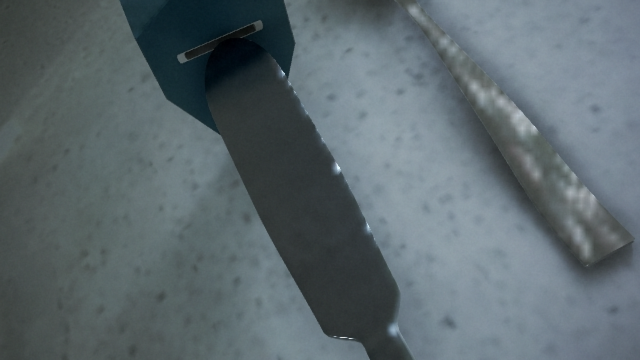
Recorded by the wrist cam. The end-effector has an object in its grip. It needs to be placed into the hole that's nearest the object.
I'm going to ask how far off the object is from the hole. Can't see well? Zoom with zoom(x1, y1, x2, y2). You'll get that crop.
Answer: zoom(120, 0, 380, 260)
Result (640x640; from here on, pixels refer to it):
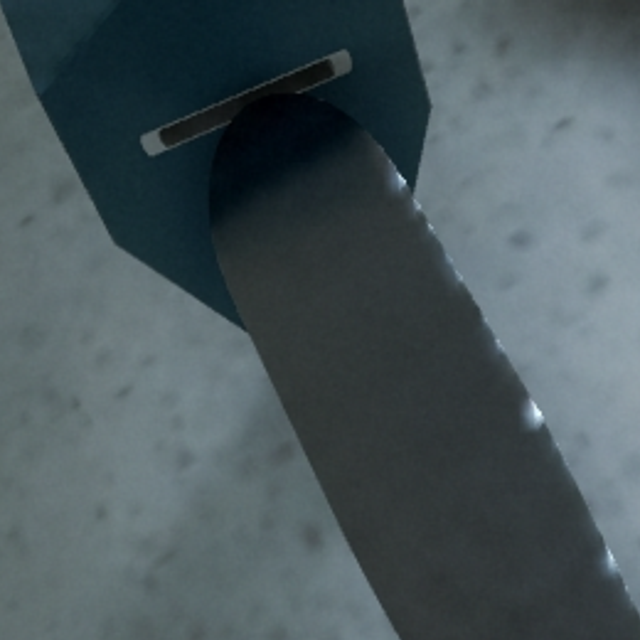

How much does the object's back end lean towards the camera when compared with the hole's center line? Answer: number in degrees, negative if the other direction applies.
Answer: -4

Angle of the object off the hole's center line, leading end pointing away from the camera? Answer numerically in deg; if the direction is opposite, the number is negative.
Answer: -4

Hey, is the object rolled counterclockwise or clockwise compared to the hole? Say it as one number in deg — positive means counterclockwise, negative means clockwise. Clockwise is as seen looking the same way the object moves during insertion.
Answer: +17

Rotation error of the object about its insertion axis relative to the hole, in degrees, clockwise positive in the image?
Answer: -17

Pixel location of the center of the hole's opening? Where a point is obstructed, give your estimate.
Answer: (247, 102)

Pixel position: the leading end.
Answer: (248, 107)

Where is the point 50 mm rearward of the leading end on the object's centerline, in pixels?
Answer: (407, 415)

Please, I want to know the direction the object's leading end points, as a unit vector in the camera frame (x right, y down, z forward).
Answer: [-0.41, -0.74, 0.54]

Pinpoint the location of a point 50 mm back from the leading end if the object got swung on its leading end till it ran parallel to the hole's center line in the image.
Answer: (400, 394)

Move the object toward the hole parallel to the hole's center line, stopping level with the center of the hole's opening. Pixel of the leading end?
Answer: (245, 102)

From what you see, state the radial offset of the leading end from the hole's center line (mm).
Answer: 0.3 mm
